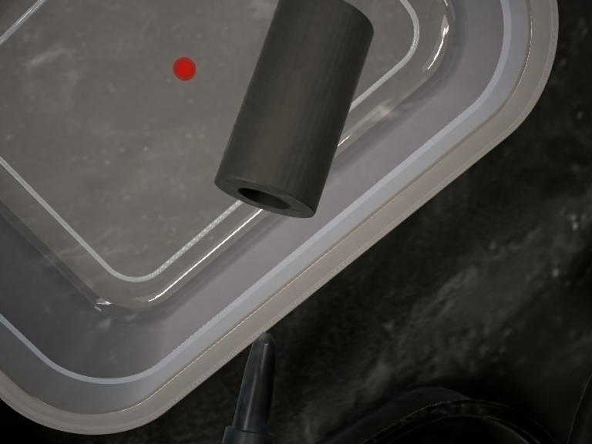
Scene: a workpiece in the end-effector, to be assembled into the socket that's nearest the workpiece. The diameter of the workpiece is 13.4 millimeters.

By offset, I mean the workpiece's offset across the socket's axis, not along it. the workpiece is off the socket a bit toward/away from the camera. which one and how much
toward, 8.4 mm

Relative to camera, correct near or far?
Far

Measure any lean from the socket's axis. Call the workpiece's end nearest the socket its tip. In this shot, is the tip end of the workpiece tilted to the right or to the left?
It's tilted to the left.

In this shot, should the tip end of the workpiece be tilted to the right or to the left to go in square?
It should be tilted to the right.

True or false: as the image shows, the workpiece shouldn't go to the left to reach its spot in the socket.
False

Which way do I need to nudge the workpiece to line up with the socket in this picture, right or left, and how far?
Left, 11.2 mm

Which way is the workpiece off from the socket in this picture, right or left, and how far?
Right, 11.2 mm
